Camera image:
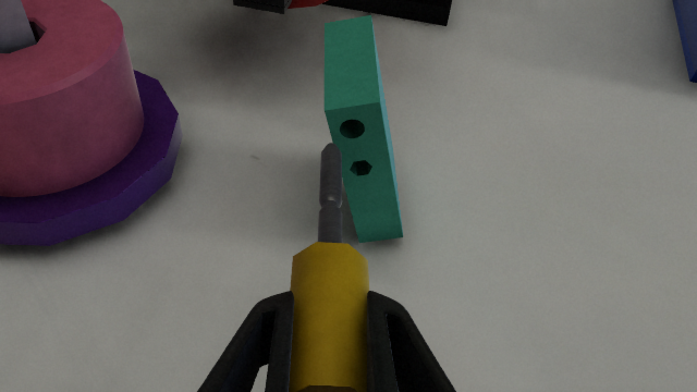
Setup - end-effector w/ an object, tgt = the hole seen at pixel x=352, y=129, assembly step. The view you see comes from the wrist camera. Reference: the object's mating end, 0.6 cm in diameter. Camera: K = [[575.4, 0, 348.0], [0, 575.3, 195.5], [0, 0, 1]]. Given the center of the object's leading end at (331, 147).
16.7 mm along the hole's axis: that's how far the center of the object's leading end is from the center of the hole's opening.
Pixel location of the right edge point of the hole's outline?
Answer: (364, 128)

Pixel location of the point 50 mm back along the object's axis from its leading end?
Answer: (329, 275)

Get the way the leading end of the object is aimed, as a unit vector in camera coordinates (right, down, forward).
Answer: [-0.01, -0.65, 0.76]

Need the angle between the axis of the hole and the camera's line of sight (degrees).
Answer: 40°

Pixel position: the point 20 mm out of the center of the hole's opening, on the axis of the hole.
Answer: (354, 172)

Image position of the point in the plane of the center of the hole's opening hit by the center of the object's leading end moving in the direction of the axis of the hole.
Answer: (331, 111)

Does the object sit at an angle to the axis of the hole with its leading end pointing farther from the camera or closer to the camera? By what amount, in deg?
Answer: farther, 7°

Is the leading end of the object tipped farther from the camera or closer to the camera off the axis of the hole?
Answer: farther

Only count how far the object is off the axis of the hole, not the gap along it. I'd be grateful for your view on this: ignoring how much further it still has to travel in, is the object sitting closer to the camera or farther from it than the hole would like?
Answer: closer

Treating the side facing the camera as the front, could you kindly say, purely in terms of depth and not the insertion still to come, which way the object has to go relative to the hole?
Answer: Toward the back

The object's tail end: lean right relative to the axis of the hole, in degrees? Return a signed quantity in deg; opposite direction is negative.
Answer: -1

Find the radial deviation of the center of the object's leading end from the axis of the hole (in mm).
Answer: 10 mm
